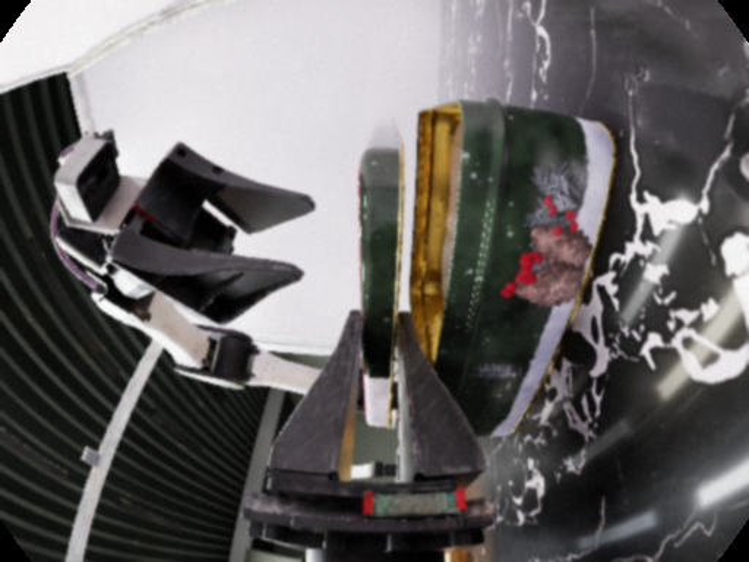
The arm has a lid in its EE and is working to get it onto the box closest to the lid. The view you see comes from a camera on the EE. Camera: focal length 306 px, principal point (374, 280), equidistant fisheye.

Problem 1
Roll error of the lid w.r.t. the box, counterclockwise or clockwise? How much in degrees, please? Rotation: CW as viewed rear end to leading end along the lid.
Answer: clockwise, 4 degrees
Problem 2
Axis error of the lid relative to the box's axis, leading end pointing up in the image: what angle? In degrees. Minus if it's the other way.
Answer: 1
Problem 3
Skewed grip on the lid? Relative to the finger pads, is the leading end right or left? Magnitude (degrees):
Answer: right, 88 degrees
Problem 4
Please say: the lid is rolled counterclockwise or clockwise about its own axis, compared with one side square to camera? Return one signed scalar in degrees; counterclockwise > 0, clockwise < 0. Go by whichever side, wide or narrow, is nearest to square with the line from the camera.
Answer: -30
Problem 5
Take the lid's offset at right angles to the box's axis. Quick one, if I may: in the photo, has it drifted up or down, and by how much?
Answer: Down, 6.8 mm
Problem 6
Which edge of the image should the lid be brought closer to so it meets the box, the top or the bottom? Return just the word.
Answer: top
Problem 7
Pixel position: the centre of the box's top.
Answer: (422, 246)
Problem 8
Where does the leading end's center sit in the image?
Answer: (395, 256)
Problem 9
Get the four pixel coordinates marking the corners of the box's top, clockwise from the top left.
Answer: (418, 108), (467, 90), (417, 447), (409, 290)
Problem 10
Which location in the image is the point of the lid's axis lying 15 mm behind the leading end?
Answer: (373, 255)
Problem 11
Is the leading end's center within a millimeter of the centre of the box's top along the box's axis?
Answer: no
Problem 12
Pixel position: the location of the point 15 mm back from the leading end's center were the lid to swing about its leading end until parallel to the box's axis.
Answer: (373, 255)
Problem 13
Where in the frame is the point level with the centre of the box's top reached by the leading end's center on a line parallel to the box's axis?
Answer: (419, 257)
